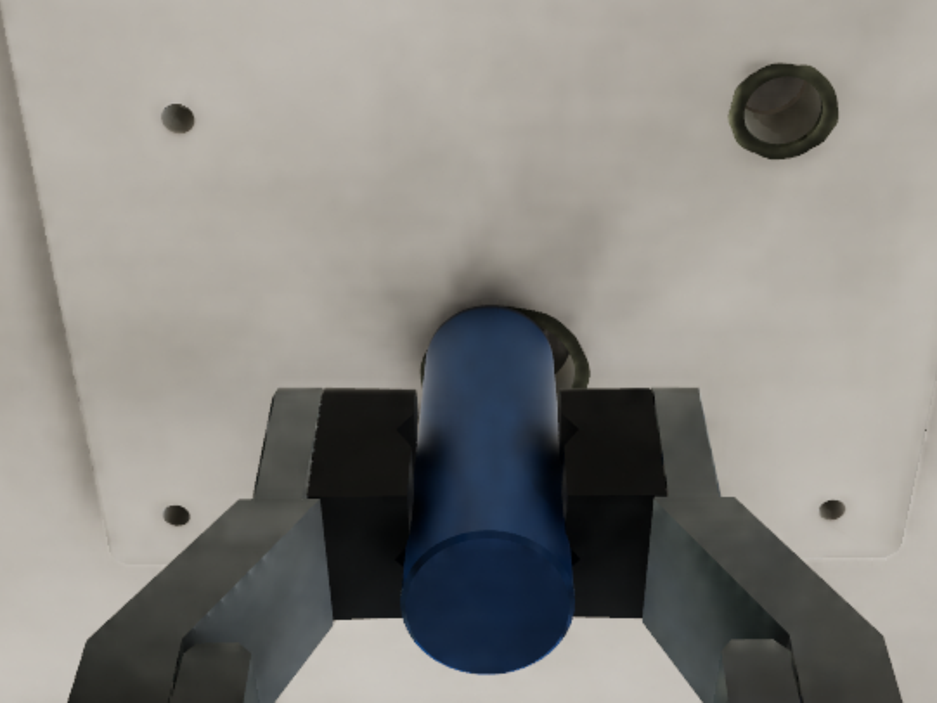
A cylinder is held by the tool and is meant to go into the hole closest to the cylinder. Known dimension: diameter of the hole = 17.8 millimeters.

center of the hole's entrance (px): (505, 376)
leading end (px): (489, 361)
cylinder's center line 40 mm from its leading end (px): (488, 549)
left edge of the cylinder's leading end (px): (425, 362)
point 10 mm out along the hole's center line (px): (506, 427)
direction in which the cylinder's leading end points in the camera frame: [-0.02, -0.35, 0.94]
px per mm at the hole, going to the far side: 6.2
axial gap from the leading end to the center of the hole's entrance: 1.8 mm
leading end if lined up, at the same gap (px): (505, 385)
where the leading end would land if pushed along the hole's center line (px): (489, 352)
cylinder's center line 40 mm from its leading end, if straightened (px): (490, 604)
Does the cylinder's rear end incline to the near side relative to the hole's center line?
yes
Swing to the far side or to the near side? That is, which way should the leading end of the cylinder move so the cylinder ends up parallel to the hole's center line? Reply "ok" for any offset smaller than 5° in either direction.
near side
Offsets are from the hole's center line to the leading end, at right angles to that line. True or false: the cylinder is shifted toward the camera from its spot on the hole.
True
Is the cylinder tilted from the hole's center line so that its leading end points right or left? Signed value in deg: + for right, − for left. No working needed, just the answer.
0
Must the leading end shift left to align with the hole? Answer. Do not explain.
no
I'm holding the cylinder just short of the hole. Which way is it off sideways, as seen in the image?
Left.
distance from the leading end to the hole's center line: 4.3 mm
